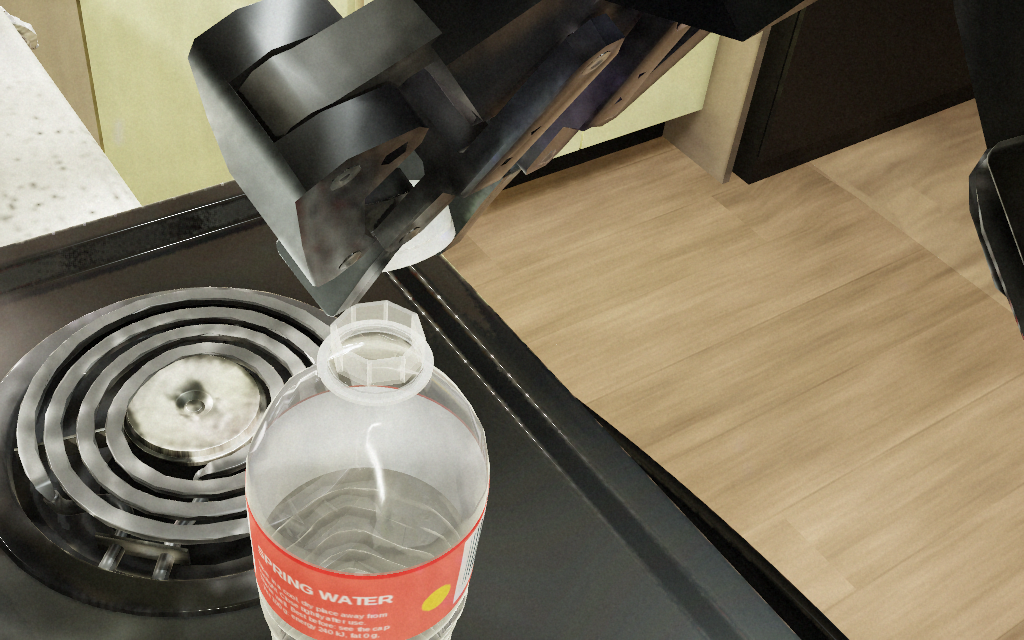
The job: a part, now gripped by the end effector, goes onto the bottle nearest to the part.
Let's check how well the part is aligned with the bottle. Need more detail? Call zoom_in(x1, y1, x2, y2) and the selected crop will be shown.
zoom_in(190, 110, 490, 410)
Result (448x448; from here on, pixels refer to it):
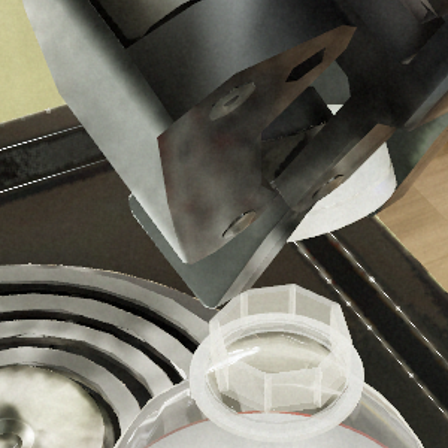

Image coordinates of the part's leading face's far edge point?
(318, 173)

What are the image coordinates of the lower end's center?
(308, 206)

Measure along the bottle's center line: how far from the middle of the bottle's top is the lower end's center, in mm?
26.5 mm

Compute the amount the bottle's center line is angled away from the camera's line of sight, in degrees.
46

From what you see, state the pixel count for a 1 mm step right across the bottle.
6.2

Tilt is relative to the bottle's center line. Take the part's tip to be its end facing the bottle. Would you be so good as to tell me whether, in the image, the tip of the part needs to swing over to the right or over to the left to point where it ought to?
It needs to swing 18° over to the left.

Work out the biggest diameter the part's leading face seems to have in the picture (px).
183

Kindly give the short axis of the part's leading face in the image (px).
62

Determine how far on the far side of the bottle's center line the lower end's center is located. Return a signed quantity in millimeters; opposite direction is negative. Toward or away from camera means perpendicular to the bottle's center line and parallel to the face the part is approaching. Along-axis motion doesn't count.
-0.3

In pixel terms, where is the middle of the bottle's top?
(281, 330)

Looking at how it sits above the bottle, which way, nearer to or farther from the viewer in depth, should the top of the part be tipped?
Toward the viewer

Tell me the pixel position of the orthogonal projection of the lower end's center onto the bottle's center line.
(284, 204)

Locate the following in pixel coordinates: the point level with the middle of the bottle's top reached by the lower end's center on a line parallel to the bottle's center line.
(303, 332)

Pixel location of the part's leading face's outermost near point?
(297, 243)
